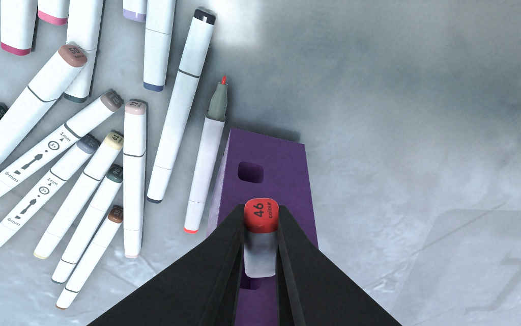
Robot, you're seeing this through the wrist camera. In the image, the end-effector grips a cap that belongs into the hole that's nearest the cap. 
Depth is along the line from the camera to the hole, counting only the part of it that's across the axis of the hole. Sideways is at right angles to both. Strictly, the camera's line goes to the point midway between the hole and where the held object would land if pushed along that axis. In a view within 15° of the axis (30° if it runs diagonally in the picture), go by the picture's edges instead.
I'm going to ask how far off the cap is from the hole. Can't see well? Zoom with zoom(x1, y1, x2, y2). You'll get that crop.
zoom(200, 160, 350, 310)
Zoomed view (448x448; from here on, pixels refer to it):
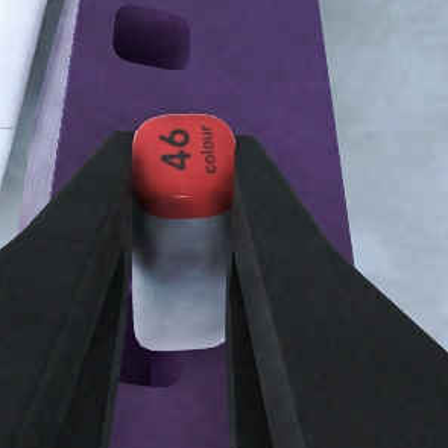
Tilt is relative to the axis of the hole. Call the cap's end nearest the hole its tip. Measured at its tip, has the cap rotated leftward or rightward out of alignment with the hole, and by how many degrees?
Rightward, 14°
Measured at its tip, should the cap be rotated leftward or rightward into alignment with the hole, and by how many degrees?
Leftward, 14°
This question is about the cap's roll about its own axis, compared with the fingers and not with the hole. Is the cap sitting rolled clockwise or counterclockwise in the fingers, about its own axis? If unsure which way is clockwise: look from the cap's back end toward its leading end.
counterclockwise
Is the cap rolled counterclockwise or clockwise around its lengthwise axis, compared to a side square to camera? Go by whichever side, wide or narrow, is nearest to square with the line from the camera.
counterclockwise
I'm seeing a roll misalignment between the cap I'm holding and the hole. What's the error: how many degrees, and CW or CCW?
5° CCW
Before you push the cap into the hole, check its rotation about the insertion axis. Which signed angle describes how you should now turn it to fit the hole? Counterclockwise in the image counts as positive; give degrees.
-5°
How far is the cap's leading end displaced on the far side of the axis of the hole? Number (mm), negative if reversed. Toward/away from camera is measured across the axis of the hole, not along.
+2.1
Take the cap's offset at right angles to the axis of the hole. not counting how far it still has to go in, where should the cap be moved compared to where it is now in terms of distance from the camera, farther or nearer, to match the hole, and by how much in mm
nearer, 2.1 mm
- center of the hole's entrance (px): (135, 331)
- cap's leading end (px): (180, 304)
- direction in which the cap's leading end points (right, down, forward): [-0.02, 0.73, 0.68]
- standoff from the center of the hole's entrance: 10.4 mm
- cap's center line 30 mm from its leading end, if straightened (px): (243, 199)
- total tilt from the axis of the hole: 15°
